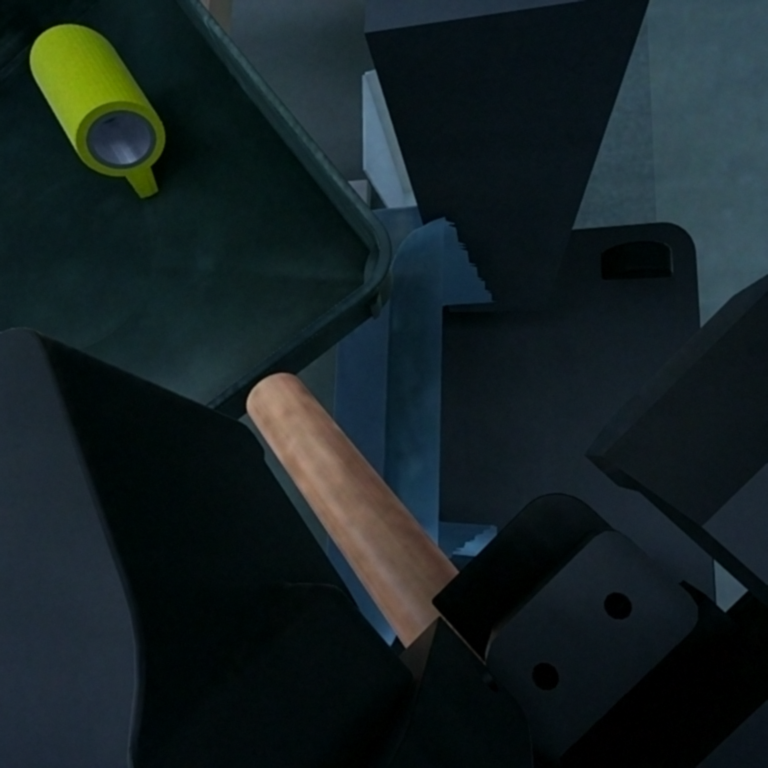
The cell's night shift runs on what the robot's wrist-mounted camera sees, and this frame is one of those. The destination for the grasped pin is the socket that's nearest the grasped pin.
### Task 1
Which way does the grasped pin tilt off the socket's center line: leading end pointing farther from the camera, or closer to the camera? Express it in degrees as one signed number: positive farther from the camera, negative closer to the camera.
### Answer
20

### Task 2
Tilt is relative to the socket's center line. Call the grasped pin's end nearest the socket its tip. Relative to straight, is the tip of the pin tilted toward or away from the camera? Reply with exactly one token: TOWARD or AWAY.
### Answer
AWAY

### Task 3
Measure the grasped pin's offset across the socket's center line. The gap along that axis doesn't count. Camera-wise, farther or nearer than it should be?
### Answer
Farther

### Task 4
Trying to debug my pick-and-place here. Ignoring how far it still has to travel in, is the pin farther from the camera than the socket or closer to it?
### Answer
Farther

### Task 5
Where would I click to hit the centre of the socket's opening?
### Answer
(122, 141)

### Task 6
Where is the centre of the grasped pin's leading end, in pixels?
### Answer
(272, 394)

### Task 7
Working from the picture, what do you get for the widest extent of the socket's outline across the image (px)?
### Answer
57

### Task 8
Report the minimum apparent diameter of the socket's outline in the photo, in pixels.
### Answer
48

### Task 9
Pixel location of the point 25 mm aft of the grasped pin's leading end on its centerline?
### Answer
(303, 435)

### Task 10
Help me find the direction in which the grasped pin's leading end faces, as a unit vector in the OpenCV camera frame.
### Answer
[-0.58, -0.61, 0.54]

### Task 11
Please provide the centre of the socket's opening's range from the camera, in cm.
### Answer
28.7 cm

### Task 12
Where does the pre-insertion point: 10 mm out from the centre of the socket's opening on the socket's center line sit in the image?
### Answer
(131, 155)

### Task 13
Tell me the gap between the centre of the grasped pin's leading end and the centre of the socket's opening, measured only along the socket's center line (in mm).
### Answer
147.6

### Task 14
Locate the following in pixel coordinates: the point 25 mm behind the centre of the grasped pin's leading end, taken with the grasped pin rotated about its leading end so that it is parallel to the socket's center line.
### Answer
(304, 445)

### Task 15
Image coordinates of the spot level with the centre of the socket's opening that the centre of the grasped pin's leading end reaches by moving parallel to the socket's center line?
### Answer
(120, 145)

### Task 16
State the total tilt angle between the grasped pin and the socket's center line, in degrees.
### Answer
20
